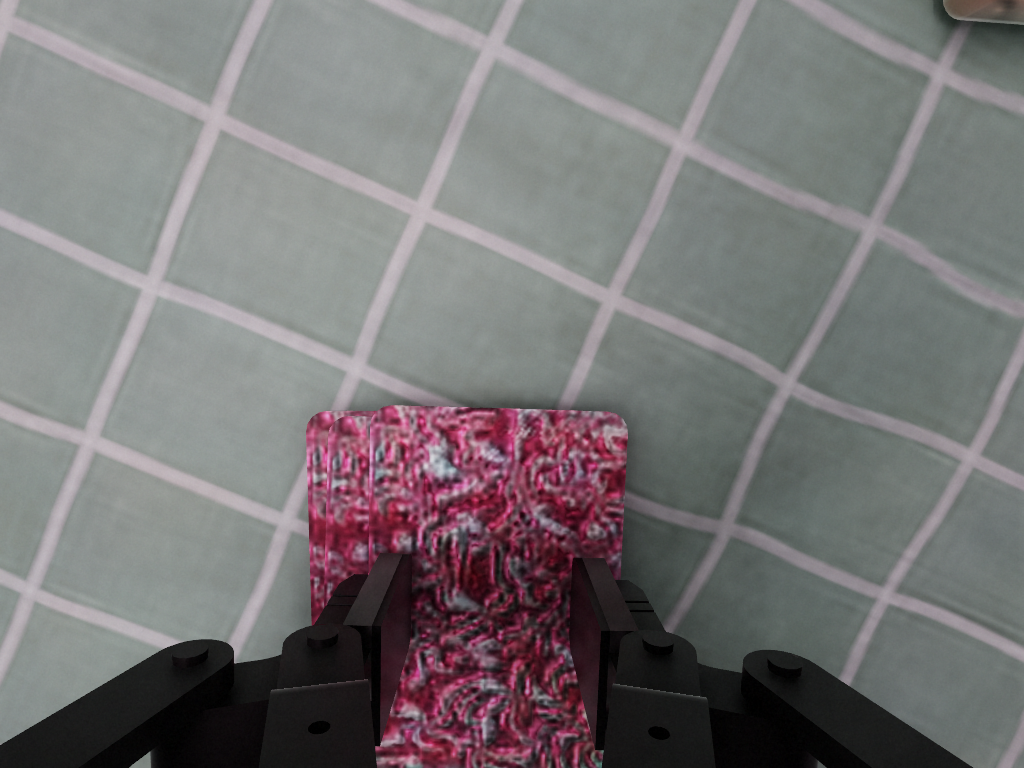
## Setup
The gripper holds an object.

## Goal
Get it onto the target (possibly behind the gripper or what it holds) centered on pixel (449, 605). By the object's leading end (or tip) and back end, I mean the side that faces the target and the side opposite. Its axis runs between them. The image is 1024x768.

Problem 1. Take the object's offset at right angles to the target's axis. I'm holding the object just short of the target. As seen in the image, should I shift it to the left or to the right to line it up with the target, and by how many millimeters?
To the right, 0.6 mm

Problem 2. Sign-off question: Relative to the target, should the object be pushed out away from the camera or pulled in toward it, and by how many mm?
Out away from the camera, 3.3 mm

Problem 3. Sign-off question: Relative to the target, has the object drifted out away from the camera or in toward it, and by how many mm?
In toward the camera, 3.3 mm

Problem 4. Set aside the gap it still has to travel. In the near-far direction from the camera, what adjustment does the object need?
Move it farther from the camera.

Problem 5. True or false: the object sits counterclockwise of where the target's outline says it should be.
True.

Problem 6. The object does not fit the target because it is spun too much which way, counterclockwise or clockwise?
counterclockwise

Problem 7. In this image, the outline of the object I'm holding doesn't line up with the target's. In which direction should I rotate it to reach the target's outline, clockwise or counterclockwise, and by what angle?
Clockwise, 2°.
